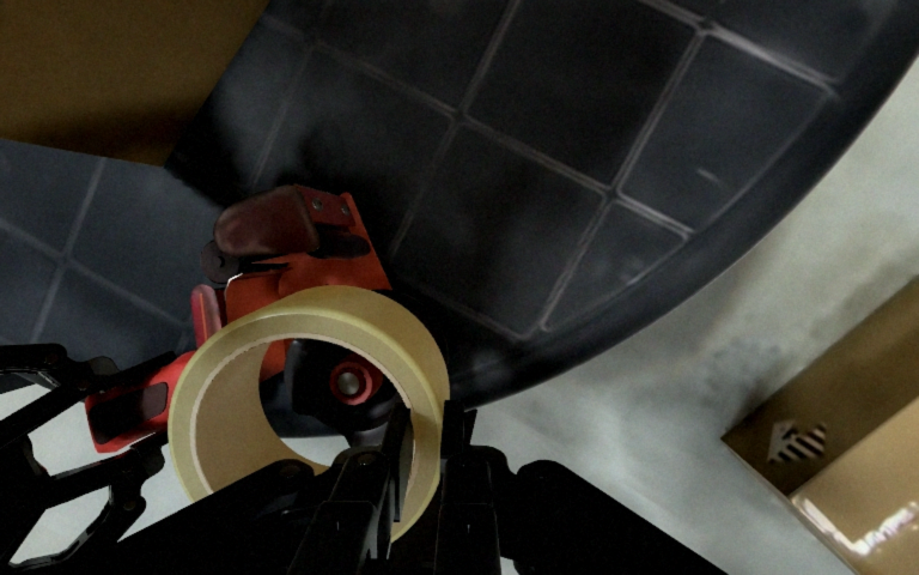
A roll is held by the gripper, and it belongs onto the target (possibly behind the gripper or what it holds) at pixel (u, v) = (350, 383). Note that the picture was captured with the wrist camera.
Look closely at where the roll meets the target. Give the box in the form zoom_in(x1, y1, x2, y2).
zoom_in(210, 190, 510, 490)
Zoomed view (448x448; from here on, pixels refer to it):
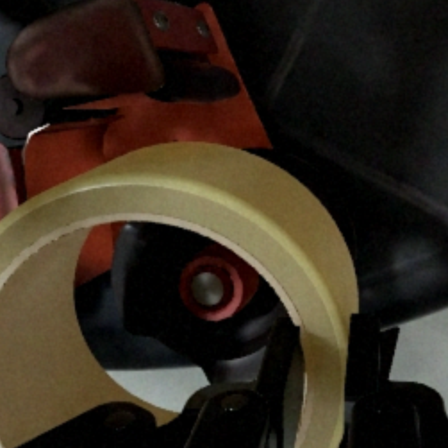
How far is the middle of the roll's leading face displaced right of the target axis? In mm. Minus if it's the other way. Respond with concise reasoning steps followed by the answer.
Leading end at (198, 299), target at (210, 288)
Gap along the axis ≈ 13.7 mm
Pushed straight on, it lands at (214, 285)
Its miss has a component of 3.7 px right
Scale that way ≈ 2.94 px/mm
Offset = 3.7 / 2.94 = 1.3 mm
=> 1.3
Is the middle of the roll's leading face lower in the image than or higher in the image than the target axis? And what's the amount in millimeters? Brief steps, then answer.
Leading end at (198, 299), target at (210, 288)
Gap along the axis ≈ 13.7 mm
Pushed straight on, it lands at (214, 285)
Its miss has a component of 3.1 px up in the image
Scale that way ≈ 2.99 px/mm
Offset = 3.1 / 2.99 = 1.0 mm
=> 1.0 mm higher
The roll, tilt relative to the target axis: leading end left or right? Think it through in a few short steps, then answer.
Leading end at (198, 299)
30 mm back along its center line: (167, 343)
If it were straight, that would be at (153, 336)
The difference has a component of 13.2 px right
At about 3.63 px/mm, that's 13.2 / 3.63 = 3.6 mm
Its rear end leans asin(3.6 / 30) = 7° that way, so its leading end points left
=> Left
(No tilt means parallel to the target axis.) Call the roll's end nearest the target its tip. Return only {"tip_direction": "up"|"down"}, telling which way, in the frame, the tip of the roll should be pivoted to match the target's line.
{"tip_direction": "down"}
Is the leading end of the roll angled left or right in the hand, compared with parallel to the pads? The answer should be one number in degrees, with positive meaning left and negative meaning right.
0
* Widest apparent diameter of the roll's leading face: 321 px
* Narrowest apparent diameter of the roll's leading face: 300 px
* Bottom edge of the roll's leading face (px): (204, 446)
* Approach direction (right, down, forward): [0.13, -0.10, 0.99]
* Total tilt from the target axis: 8 deg
